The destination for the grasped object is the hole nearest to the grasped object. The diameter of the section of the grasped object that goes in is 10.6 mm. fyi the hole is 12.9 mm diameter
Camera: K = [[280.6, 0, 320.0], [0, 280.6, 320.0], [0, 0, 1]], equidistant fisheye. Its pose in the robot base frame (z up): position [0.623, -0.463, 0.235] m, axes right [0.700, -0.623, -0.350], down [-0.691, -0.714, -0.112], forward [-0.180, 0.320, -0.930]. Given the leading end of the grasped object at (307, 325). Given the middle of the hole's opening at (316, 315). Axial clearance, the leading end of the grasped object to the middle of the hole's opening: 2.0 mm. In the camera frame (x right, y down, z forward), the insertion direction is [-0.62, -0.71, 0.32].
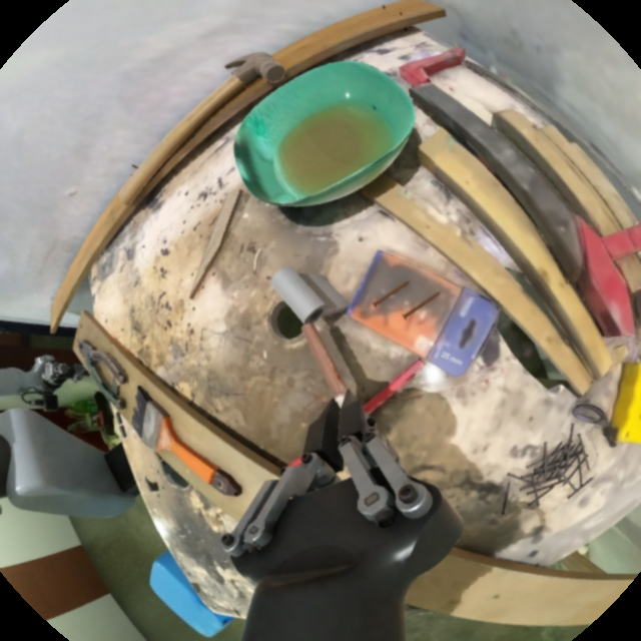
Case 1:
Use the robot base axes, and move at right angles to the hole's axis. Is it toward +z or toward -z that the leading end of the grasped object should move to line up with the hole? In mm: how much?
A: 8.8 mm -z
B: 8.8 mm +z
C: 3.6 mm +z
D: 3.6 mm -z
D
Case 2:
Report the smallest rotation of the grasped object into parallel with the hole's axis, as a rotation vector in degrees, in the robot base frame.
[3, 0, 12]
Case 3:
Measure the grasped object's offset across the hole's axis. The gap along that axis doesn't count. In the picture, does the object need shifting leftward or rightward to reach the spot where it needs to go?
It needs shifting rightward.
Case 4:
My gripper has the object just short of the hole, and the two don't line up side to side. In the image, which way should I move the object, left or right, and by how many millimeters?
Right, 9.7 mm
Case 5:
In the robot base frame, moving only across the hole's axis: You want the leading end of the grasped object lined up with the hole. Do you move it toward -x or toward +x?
+x
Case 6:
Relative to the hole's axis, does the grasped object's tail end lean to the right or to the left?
left
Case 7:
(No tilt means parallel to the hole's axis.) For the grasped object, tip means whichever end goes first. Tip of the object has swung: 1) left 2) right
2
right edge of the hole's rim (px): (322, 309)
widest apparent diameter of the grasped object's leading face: 14 px
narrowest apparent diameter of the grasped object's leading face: 4 px
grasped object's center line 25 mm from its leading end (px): (322, 355)
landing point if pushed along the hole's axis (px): (305, 323)
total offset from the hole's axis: 9.8 mm
